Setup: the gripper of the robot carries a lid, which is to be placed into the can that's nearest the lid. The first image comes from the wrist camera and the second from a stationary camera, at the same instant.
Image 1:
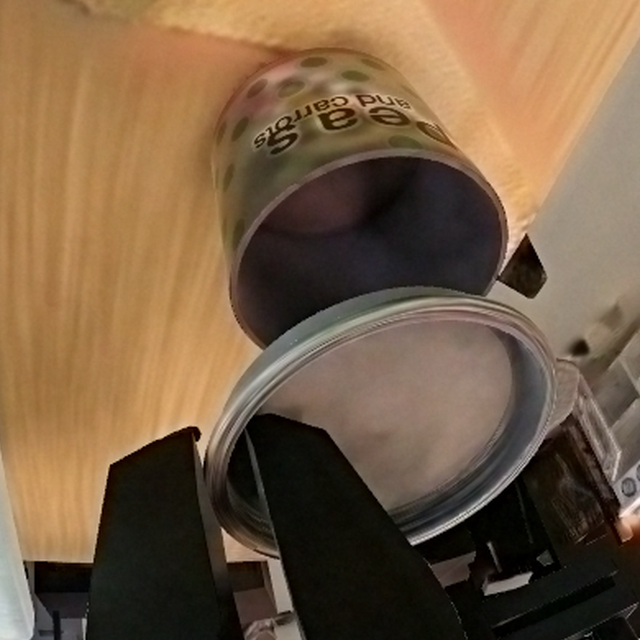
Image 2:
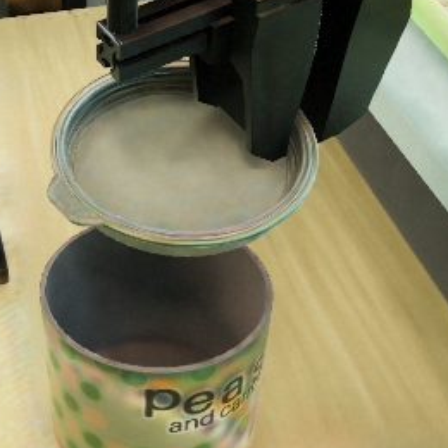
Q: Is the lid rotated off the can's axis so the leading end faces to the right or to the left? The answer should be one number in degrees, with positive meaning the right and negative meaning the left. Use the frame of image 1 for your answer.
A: -6

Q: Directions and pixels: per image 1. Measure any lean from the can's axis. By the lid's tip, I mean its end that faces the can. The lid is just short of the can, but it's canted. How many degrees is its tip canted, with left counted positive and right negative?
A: +6°

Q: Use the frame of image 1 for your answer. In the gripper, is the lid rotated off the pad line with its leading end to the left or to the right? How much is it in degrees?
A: 0°

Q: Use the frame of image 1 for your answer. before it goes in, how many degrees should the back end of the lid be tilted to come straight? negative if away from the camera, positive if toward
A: -8°

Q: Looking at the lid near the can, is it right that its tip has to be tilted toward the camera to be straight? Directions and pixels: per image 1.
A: Yes

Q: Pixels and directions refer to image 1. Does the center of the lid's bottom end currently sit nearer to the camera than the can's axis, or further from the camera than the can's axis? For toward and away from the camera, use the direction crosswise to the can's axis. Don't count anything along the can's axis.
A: further

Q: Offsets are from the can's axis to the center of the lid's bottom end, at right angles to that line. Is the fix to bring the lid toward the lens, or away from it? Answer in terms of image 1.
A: Toward the lens, 1 mm.

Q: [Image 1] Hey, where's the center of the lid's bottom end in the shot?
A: [378, 422]

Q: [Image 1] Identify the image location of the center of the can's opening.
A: [375, 277]

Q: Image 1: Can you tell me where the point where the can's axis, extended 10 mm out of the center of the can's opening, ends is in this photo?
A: [388, 309]

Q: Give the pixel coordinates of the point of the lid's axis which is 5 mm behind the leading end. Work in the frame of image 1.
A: [388, 442]

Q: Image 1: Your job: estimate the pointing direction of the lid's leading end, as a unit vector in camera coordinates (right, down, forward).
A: [-0.28, -0.57, 0.77]

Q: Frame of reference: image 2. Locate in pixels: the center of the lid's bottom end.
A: [178, 168]

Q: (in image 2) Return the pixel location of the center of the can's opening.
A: [154, 284]

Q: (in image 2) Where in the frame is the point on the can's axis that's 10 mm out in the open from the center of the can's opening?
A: [154, 257]

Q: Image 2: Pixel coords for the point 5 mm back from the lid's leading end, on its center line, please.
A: [180, 154]

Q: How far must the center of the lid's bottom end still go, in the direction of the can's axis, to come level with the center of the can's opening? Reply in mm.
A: 34 mm

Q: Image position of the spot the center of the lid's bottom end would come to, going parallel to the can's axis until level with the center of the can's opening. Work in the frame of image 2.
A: [174, 266]

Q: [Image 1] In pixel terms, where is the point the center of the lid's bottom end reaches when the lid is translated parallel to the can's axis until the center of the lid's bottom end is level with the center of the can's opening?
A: [335, 295]

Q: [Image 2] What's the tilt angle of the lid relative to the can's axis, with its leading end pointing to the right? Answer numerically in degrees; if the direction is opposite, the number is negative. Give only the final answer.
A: -2

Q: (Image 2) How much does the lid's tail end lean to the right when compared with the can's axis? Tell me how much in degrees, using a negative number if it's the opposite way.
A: 2
